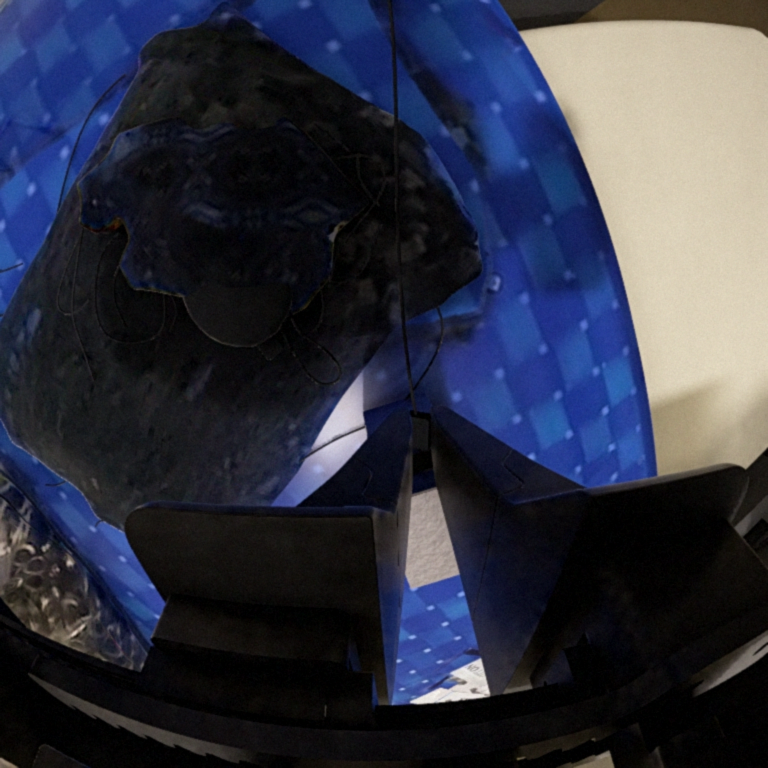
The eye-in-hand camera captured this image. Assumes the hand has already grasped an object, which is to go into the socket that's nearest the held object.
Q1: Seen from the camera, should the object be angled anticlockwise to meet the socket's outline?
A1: Yes
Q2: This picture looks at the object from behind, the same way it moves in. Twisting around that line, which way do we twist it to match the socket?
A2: Counterclockwise.
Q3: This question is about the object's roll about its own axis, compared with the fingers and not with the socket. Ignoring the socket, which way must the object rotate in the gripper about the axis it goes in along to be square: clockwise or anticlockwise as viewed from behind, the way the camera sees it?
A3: anticlockwise
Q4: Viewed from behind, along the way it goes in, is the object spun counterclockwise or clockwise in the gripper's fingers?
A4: clockwise
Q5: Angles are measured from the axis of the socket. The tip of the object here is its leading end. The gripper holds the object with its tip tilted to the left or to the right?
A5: The tip is tilted to the left.
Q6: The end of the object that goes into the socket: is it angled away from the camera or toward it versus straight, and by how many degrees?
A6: Away from the camera, 4°
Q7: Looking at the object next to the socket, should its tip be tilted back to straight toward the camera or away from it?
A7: Its tip should be tilted back toward the camera.
